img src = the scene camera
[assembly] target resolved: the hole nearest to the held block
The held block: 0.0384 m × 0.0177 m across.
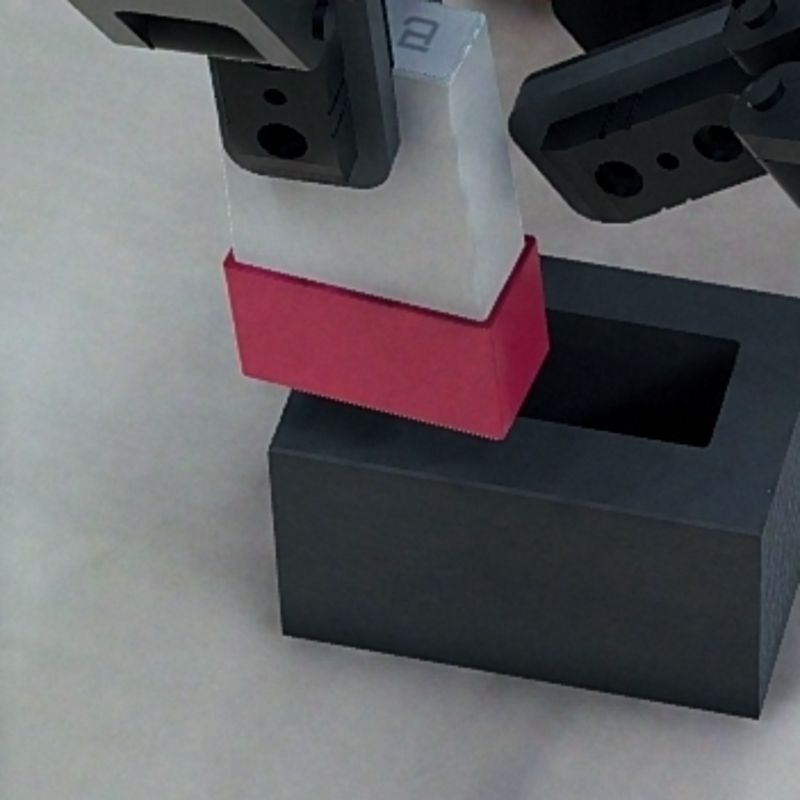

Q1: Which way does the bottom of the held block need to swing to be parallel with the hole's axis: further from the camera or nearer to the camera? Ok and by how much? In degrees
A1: 2.0 deg nearer
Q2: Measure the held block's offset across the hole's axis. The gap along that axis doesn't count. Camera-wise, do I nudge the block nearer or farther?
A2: farther
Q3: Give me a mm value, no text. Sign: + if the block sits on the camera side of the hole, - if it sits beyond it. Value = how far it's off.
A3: 14
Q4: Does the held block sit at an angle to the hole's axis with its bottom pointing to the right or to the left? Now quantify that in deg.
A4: 3.4 deg right
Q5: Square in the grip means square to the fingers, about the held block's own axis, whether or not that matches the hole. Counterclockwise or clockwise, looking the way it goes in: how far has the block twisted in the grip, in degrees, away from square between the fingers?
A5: clockwise, 7.2 degrees
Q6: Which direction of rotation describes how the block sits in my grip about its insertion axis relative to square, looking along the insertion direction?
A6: Clockwise
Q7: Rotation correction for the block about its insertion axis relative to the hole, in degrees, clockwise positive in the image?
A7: -7.5
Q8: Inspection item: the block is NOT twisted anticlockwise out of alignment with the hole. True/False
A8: True
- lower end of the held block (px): (395, 361)
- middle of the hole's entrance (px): (579, 369)
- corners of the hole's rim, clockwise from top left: (452, 292), (742, 341), (708, 449), (414, 398)
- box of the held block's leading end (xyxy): [239, 283, 551, 442]
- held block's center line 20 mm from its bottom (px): (381, 261)
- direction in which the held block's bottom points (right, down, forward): [0.05, 0.64, 0.77]
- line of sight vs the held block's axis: 41.9 deg
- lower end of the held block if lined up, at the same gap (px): (577, 283)
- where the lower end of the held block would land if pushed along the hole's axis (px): (400, 448)
